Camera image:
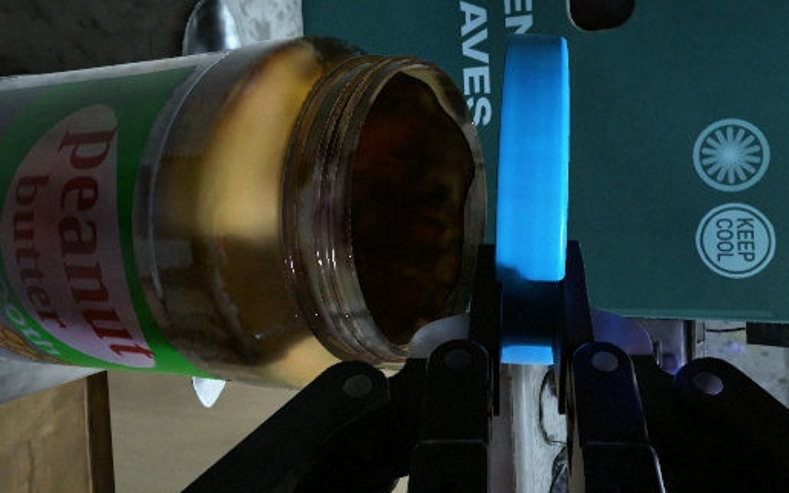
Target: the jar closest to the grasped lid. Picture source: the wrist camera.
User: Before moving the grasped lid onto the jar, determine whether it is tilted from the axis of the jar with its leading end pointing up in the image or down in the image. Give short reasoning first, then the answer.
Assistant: Leading end at (505,196)
10 mm back along its center line: (539,197)
If it were straight, that would be at (537,195)
The difference has a component of 1.9 px down in the image
At about 3.42 px/mm, that's 1.9 / 3.42 = 0.6 mm
Its back end leans asin(0.6 / 10) = 3° that way, so its leading end points up in the image
=> Up
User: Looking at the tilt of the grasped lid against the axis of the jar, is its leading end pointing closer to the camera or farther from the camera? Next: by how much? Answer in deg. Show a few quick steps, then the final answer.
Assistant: If it were straight, the grasped lid would be seen about 69° from end-on
It's seen about 87° from end-on
Its back end leans 87 - 69 = 18° farther from the camera, so its leading end points closer to the camera
=> Closer, 18°
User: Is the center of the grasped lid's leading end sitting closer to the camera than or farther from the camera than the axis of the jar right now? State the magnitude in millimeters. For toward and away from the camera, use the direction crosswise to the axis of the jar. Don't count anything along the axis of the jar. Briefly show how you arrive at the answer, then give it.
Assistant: Leading end at (505,196), jar at (431,205)
Gap along the axis ≈ 18.9 mm
Pushed straight on, it lands at (447,197)
Its miss has a component of 15.9 px farther from the camera
Scale that way ≈ 1.51 px/mm
Offset = 15.9 / 1.51 = 10.5 mm
=> Farther, 10.5 mm
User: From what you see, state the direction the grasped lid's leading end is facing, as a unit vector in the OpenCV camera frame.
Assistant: [-1.00, -0.03, 0.03]
